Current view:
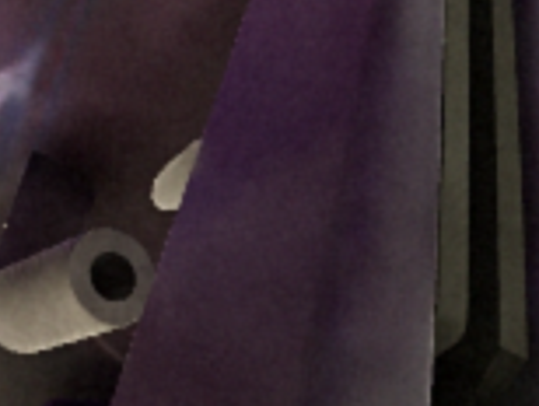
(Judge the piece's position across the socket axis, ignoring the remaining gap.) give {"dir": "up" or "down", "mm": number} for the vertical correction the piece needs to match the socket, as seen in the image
{"dir": "down", "mm": 5.9}
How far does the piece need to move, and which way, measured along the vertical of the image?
5.9 mm toward the bottom
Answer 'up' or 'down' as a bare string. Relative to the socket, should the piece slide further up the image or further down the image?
down
